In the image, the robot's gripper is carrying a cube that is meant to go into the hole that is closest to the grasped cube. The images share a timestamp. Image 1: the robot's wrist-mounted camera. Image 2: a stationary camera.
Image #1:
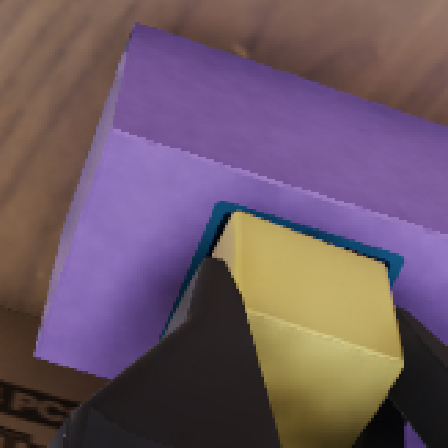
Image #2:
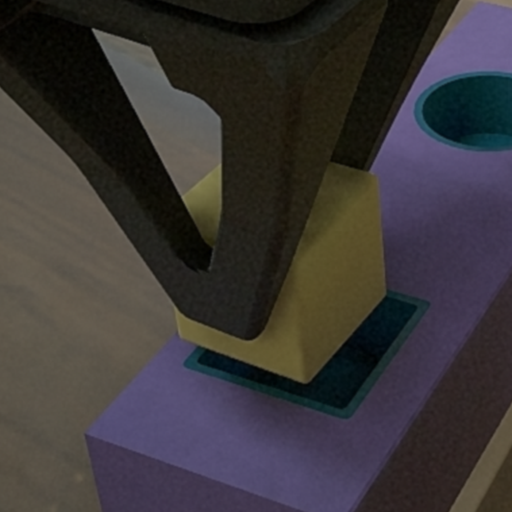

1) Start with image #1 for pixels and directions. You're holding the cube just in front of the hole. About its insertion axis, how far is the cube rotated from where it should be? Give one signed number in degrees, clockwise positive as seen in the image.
+4°
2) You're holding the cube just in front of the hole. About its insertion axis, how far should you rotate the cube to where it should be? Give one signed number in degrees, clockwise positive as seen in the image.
-4°
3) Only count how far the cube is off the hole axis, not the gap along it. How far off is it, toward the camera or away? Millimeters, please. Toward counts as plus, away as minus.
+4.0 mm
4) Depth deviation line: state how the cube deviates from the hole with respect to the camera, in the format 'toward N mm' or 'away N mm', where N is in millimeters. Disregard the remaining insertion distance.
toward 4.0 mm
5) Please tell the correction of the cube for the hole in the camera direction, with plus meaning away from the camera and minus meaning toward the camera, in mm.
+4.0 mm
